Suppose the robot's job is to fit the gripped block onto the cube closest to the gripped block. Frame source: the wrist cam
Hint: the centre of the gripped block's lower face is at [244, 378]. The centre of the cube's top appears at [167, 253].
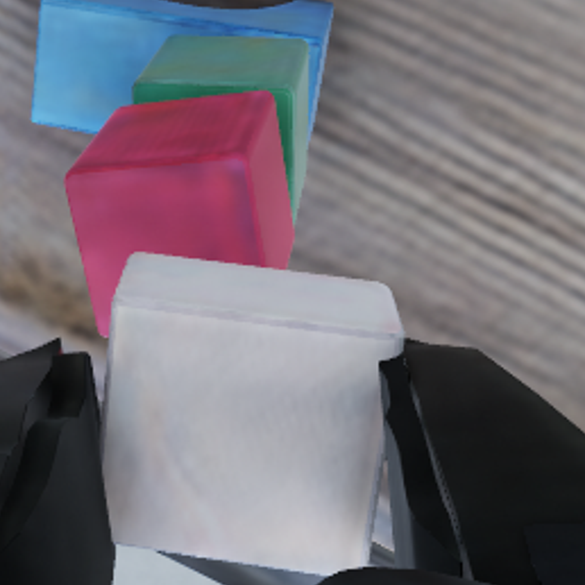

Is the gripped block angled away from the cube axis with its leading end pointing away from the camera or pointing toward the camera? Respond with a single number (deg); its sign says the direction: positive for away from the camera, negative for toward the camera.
10.9

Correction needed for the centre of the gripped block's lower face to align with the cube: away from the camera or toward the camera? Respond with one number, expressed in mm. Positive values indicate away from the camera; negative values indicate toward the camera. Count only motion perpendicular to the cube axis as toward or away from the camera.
8.3

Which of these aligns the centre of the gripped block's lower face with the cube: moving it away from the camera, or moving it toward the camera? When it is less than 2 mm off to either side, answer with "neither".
away

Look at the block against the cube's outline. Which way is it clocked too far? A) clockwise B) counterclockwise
A

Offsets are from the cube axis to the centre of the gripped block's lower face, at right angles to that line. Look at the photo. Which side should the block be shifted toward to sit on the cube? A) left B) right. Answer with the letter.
A

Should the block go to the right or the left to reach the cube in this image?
The left

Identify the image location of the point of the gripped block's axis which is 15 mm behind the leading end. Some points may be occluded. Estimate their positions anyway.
[241, 443]

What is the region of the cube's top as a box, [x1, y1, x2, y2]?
[57, 155, 276, 340]

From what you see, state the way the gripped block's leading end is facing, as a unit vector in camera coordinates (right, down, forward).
[0.10, -0.22, 0.97]

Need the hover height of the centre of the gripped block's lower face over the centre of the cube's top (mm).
34.4 mm

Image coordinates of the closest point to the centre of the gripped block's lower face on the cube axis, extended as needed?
[106, 383]

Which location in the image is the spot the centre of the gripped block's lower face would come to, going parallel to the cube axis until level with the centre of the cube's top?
[279, 245]
